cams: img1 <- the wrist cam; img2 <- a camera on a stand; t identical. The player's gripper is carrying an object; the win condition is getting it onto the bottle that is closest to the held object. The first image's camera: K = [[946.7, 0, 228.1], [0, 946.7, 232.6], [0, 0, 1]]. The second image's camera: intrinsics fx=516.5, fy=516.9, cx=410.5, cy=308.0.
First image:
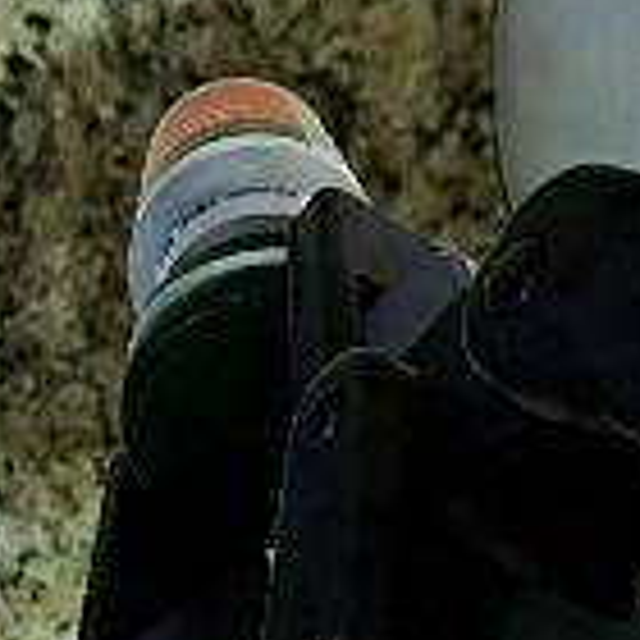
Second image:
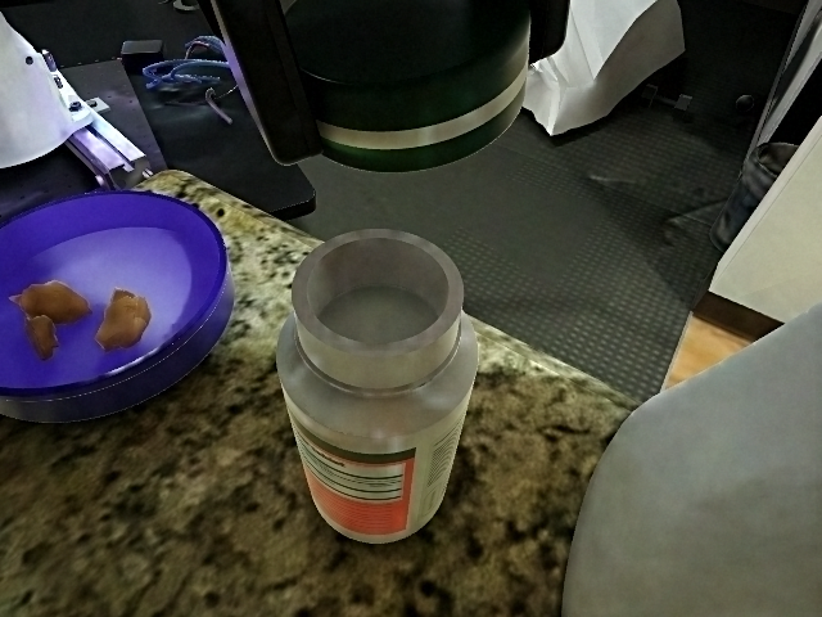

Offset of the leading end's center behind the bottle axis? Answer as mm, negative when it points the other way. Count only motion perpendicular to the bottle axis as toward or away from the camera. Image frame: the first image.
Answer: -10
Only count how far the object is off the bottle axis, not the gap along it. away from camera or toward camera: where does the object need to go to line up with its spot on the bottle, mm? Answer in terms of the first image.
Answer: away from camera, 10 mm
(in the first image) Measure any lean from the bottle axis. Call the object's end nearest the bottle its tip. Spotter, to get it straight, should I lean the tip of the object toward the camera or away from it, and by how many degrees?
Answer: Away from the camera, 10°
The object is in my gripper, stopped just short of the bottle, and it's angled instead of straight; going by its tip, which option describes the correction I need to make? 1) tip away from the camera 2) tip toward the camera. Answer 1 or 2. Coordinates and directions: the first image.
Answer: 1
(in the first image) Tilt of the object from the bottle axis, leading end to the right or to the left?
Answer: Right
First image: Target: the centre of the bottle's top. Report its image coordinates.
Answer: [266, 317]
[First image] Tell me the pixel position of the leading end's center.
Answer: [283, 363]
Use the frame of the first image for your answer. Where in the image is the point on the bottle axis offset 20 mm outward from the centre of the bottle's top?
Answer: [276, 369]
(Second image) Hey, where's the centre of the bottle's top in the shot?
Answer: [378, 285]
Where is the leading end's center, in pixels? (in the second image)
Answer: [408, 94]
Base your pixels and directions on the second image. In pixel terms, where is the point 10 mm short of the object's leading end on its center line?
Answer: [400, 37]
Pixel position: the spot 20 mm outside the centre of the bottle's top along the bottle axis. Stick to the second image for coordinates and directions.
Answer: [378, 214]
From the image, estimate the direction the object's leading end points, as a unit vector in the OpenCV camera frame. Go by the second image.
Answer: [0.12, 0.55, 0.83]
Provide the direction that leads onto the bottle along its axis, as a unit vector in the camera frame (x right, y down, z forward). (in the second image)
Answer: [-0.05, 0.64, 0.77]
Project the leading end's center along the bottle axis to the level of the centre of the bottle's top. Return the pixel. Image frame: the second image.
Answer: [401, 256]
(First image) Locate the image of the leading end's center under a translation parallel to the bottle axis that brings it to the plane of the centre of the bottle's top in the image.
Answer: [262, 260]
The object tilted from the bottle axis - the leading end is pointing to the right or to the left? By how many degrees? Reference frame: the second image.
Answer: 9° right
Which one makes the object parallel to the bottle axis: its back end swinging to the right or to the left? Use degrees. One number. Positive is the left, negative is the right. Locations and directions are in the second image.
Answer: -9
